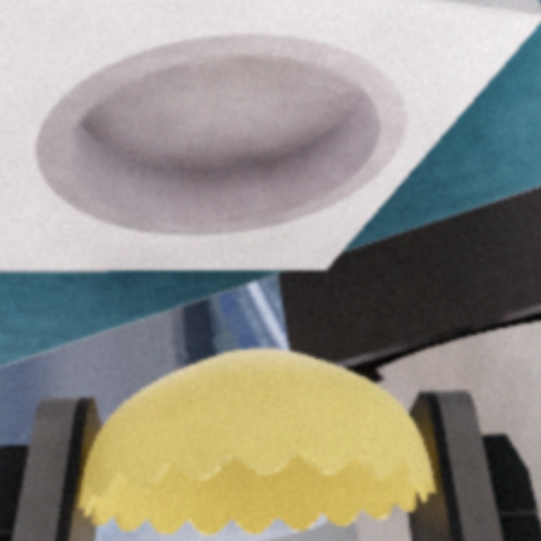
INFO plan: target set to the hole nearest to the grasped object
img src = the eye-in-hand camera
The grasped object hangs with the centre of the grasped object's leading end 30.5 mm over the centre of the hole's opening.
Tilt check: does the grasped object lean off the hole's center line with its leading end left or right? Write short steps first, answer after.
Leading end at (255, 365)
20 mm back along its center line: (259, 511)
If it were straight, that would be at (273, 509)
The difference has a component of 14.6 px left
At about 7.34 px/mm, that's 14.6 / 7.34 = 2.0 mm
Its rear end leans asin(2.0 / 20) = 6° that way, so its leading end points right
Answer: Right
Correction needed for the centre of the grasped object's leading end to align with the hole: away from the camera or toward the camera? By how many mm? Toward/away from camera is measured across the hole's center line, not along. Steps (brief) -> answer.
Leading end at (255, 365), hole at (228, 153)
Gap along the axis ≈ 30.5 mm
Pushed straight in, it lands at (233, 190)
Its miss has a component of 37.2 px away from the camera
Scale that way ≈ 3.04 px/mm
Offset = 37.2 / 3.04 = 12.2 mm
Answer: Toward, 12.2 mm
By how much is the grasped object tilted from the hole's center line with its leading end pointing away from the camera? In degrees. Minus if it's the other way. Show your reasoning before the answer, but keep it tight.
If it were straight, the grasped object would be seen about 74° from end-on
It's seen about 72° from end-on
Its rear end leans 74 - 72 = 2° toward the camera, so its leading end points away from the camera
Answer: 2
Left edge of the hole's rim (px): (70, 173)
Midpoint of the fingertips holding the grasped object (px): (258, 448)
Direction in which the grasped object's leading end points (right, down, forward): [-0.06, -0.83, 0.56]
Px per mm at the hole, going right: 6.3
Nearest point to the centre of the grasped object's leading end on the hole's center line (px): (252, 340)
